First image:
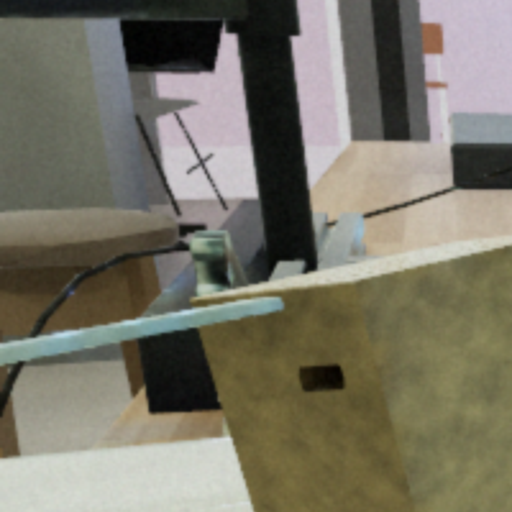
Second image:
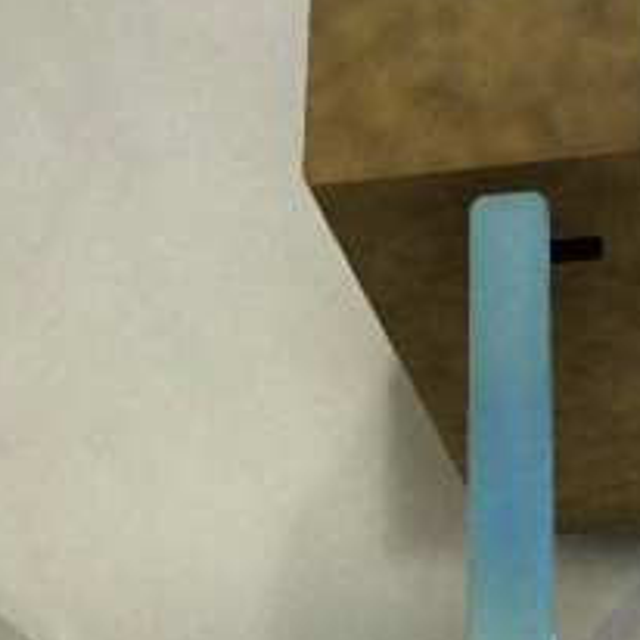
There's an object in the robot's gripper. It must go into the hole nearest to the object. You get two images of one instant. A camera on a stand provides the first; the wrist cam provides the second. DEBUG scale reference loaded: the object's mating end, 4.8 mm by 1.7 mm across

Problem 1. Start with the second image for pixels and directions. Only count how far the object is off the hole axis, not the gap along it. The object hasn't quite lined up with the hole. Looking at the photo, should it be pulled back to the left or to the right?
It should be pulled back to the right.
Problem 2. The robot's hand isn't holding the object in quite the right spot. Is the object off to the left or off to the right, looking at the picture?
It's off to the left.
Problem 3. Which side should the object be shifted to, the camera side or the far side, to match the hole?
The far side, 7.4 mm.
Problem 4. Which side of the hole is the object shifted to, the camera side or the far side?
The camera side, 7.4 mm.
